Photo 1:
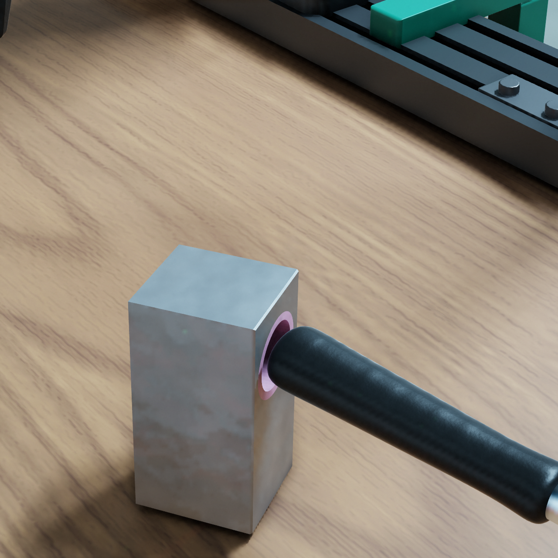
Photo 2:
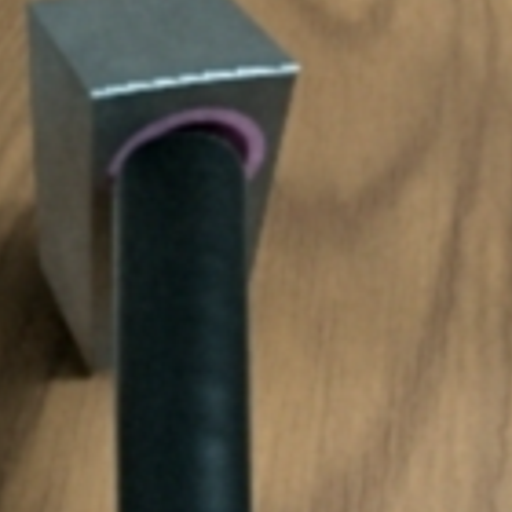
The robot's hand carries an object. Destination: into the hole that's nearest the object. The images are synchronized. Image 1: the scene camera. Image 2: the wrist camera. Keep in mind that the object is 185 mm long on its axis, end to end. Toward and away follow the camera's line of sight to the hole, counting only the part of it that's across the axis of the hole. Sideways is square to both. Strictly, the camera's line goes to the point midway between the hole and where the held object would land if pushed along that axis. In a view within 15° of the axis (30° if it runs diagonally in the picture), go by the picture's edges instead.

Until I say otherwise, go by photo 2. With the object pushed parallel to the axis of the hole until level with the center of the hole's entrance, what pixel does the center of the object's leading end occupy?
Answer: (174, 150)
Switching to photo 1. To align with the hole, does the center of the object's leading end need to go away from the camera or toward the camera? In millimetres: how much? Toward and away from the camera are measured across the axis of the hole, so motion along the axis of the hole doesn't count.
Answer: 4 mm away
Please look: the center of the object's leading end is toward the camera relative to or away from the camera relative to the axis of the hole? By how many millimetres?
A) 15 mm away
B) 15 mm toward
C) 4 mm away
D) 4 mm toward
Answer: D
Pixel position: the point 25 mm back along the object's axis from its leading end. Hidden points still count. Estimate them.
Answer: (358, 390)
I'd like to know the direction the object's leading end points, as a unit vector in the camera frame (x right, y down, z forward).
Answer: [-0.74, -0.37, 0.56]
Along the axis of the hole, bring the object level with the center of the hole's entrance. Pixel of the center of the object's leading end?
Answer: (273, 348)
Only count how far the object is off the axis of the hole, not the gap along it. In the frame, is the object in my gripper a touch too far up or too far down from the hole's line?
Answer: up
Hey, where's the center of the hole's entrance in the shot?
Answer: (276, 355)
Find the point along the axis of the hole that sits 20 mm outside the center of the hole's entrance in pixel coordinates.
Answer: (347, 371)
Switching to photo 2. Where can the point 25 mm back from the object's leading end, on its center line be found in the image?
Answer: (181, 269)
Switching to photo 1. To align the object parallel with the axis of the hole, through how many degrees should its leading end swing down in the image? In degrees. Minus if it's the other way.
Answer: 13
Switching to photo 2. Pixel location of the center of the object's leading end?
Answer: (182, 161)
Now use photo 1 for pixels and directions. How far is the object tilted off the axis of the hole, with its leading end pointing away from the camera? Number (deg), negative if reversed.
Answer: 18
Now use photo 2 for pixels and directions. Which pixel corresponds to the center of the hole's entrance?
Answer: (187, 165)
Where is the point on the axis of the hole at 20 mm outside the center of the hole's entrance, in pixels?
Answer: (238, 241)
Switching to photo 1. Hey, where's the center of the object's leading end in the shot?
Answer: (285, 351)
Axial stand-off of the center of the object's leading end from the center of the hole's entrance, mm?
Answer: 3 mm
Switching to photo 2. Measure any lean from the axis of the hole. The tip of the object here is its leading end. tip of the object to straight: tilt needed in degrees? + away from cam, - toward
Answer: -10°
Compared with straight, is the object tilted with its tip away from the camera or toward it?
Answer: It's tilted with its tip away from the camera.
